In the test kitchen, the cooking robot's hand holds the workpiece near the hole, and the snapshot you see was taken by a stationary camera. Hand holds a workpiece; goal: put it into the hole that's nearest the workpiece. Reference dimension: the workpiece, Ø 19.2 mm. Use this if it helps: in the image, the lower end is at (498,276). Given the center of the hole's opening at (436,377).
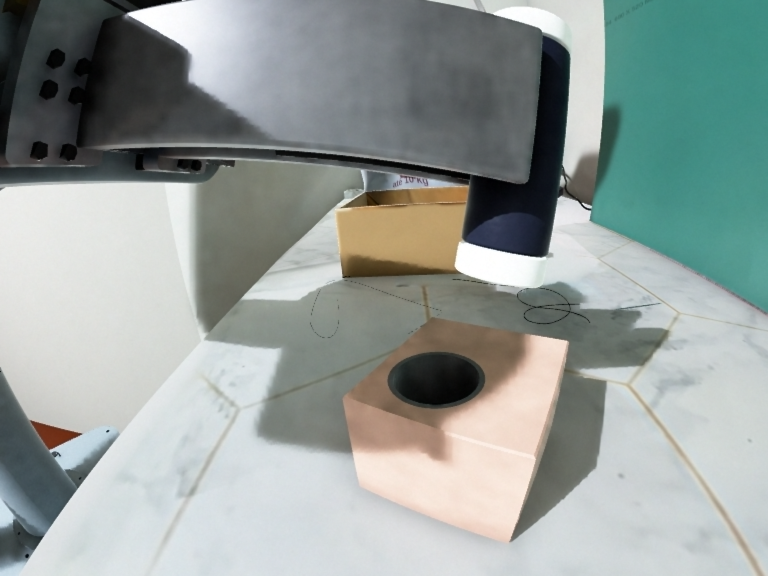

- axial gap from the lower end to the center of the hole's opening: 25 mm
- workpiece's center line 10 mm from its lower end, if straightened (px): (499,230)
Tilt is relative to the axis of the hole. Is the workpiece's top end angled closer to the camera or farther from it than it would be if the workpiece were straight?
It's angled farther from the camera.
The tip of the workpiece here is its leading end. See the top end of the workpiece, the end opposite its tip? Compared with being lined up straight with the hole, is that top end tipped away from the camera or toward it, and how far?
Away from the camera, 9 degrees.
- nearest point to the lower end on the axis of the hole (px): (434,279)
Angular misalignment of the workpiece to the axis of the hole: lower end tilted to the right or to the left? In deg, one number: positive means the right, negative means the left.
-10
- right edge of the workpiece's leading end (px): (541,284)
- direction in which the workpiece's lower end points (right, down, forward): [-0.14, 0.96, 0.24]
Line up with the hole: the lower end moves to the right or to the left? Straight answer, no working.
left
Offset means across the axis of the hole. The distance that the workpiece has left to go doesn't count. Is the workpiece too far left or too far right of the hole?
right
